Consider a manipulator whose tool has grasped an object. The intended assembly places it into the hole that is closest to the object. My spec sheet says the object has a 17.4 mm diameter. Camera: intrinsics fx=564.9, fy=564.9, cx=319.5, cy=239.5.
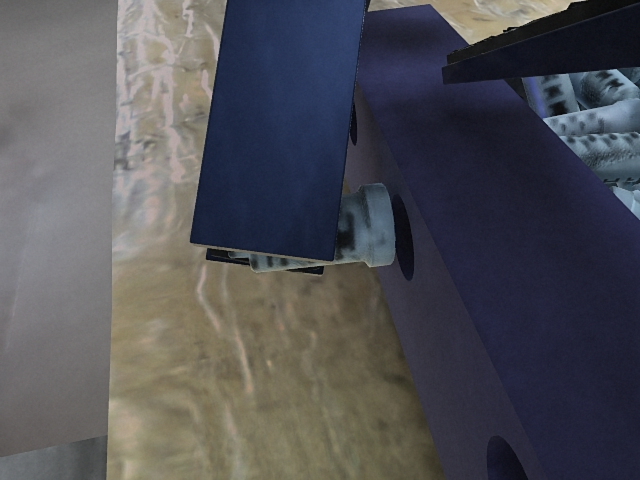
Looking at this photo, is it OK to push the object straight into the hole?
No. Shift the object 3.4 mm down in the image and 0.5 mm towards the camera. Then guide it straight in.
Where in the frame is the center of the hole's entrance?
[402, 237]
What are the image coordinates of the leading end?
[386, 223]
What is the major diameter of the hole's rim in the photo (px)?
89
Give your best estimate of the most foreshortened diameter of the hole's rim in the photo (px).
19
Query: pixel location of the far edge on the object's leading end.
[380, 225]
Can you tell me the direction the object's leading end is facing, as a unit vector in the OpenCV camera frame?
[0.99, -0.12, 0.06]
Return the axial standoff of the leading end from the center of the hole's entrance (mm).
2.7
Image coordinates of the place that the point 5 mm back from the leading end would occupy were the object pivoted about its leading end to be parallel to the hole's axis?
[363, 227]
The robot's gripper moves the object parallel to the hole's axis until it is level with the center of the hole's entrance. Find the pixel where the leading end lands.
[399, 221]
